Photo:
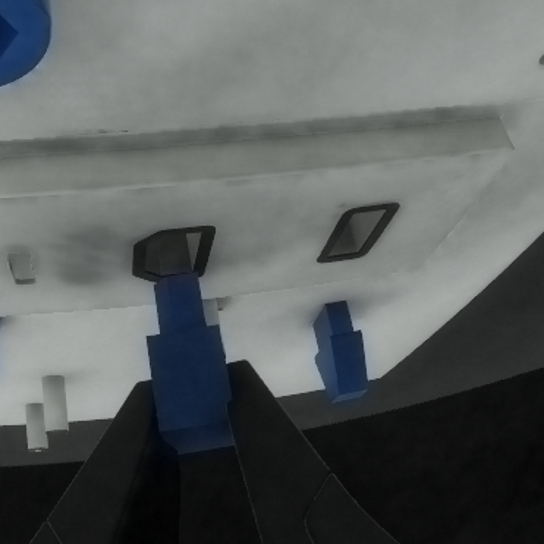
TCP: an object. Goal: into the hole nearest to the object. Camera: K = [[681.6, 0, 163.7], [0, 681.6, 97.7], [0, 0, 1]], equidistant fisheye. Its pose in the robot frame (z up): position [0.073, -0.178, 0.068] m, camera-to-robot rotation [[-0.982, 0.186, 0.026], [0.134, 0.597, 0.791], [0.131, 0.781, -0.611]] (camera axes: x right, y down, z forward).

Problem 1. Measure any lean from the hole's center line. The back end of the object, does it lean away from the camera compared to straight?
No

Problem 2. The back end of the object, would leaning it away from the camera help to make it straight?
Yes

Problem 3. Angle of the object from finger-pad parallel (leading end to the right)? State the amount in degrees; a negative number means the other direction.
0

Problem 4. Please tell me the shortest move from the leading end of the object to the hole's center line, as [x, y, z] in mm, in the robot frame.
[0.2, -1.7, 0.0]

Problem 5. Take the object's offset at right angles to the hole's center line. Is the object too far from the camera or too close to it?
Too far from the camera, by 2 mm.

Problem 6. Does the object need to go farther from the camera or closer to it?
Closer to the camera, by 2 mm.

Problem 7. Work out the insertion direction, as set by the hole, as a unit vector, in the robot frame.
[0.00, 0.00, -1.00]

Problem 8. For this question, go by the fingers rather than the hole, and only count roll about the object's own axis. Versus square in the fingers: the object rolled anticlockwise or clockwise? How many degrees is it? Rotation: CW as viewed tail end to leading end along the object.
7 degrees clockwise

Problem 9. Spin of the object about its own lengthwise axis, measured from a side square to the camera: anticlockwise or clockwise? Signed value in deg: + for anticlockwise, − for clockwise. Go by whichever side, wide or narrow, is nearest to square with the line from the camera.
2

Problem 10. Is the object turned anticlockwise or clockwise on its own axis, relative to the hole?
anticlockwise

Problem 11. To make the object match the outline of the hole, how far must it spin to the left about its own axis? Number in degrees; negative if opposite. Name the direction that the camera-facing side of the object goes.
-8
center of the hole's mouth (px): [171, 257]
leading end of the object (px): [179, 295]
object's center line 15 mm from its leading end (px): [191, 372]
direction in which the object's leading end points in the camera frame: [-0.13, -0.75, 0.65]
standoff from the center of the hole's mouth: 7 mm
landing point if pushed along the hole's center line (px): [173, 260]
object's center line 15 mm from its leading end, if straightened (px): [191, 373]
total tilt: 3 degrees
